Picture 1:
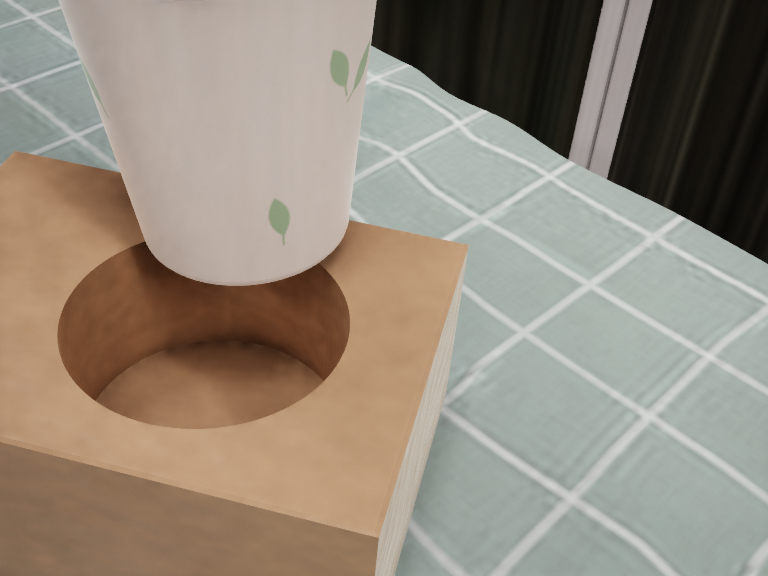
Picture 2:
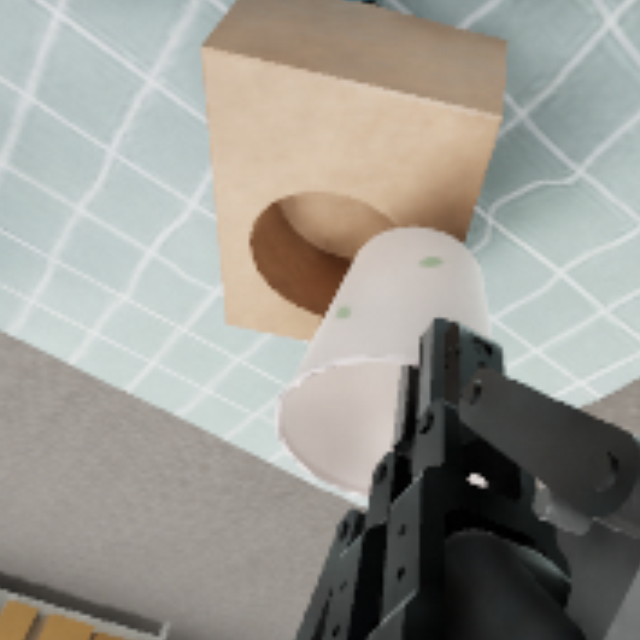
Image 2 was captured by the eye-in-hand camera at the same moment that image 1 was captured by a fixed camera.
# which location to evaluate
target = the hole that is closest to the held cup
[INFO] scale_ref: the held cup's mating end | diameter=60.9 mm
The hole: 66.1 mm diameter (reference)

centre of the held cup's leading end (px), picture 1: (247, 226)
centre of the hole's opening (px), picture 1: (206, 319)
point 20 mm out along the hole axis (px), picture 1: (201, 251)
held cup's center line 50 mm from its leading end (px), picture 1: (228, 44)
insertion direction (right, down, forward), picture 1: [-0.06, 0.75, 0.66]
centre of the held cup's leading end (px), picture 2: (417, 279)
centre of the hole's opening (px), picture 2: (333, 262)
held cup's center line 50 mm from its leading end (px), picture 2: (402, 373)
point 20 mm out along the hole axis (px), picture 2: (322, 297)
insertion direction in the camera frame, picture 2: [0.11, -0.75, 0.65]
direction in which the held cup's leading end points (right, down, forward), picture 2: [0.09, -0.71, 0.70]
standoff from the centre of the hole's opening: 0.0018 m
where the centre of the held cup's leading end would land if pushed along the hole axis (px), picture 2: (418, 275)
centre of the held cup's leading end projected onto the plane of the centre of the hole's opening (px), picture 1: (247, 231)
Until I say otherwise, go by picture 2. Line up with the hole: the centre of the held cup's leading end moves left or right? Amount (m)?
left, 0.0335 m
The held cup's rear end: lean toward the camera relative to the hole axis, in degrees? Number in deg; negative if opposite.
4.1
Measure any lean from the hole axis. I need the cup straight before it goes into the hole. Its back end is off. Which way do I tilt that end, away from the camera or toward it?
Away from the camera.
